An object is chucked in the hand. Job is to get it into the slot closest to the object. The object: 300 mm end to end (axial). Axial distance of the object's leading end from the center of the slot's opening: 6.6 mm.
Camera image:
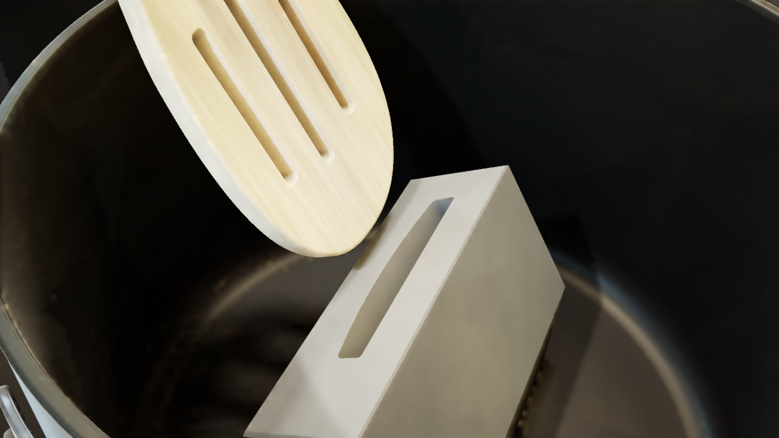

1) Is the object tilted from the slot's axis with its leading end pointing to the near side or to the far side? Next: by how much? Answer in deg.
0°
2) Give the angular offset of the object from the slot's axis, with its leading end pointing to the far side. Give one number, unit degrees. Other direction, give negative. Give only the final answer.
0
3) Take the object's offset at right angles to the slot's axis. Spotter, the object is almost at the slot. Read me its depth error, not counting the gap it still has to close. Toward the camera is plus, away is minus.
-14 mm
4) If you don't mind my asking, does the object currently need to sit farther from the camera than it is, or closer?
closer
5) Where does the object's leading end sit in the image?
(365, 228)
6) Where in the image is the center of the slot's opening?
(396, 271)
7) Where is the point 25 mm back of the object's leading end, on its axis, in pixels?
(316, 145)
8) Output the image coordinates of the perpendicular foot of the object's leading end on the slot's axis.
(383, 249)
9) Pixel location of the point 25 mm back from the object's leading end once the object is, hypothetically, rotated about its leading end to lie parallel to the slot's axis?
(315, 145)
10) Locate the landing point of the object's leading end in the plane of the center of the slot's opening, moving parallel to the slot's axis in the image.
(377, 248)
